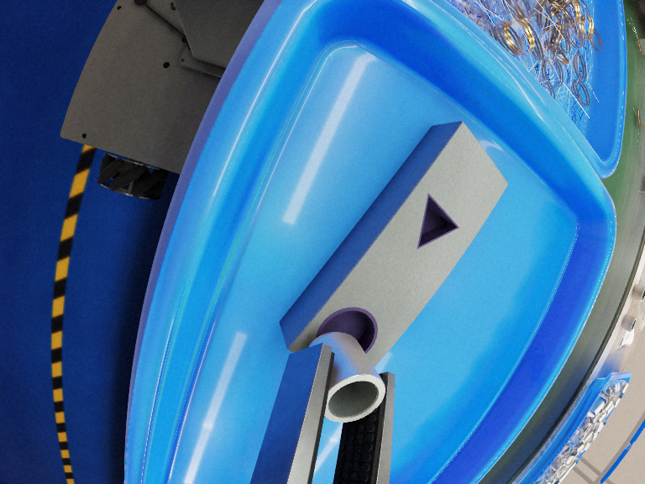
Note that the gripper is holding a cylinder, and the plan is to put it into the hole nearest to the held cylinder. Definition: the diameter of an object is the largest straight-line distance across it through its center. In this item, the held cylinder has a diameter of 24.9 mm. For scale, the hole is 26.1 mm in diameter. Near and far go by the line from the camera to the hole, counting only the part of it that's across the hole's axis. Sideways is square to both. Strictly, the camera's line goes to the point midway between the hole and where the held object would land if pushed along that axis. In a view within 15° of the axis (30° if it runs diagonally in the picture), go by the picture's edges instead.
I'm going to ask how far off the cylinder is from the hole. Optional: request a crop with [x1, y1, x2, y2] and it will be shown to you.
[220, 300, 370, 450]
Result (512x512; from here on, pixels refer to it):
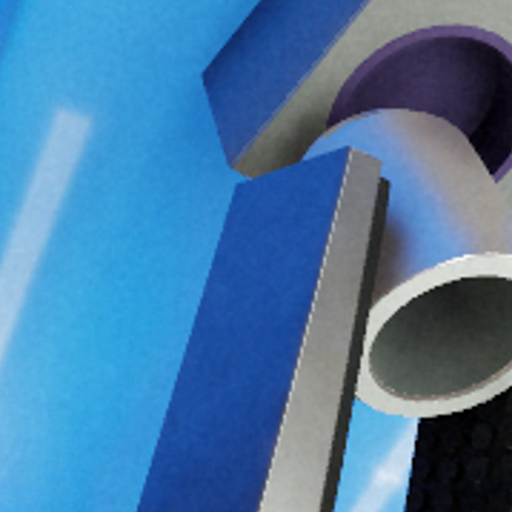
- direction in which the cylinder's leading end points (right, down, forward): [-0.25, -0.29, 0.92]
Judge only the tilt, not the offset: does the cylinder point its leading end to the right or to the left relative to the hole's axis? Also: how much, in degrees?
2° right
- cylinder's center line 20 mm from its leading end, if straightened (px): [425, 267]
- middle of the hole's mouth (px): [434, 125]
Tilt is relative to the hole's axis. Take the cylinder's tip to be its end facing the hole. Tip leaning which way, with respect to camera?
Toward the camera.
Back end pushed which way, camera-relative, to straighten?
Toward the camera.
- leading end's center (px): [375, 175]
